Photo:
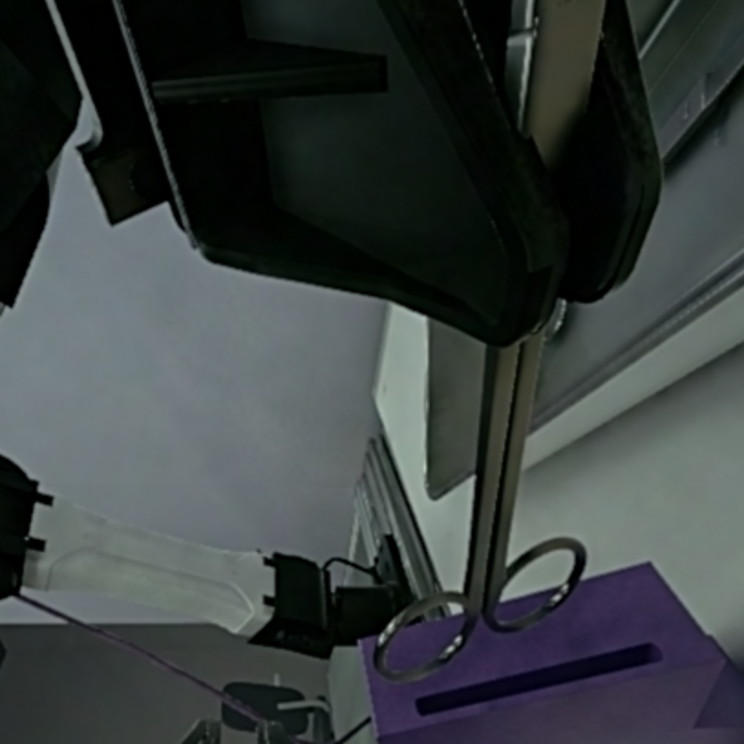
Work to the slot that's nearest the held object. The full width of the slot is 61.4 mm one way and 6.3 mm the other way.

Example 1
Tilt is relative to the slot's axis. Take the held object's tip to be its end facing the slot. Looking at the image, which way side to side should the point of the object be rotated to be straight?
Right
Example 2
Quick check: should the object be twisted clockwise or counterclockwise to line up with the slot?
clockwise
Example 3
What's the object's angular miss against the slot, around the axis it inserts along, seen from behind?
18 degrees counterclockwise
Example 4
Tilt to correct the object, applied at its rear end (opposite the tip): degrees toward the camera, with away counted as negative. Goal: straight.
-3°
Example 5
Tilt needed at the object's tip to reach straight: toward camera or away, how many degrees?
Toward, 3°
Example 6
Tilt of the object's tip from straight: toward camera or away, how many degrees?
Away, 3°
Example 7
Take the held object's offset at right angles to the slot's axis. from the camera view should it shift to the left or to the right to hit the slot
to the right
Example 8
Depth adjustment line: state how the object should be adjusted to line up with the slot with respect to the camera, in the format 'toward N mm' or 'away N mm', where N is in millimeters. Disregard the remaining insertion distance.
toward 6 mm
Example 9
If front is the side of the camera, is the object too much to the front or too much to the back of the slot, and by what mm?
Too much to the back, 6 mm.
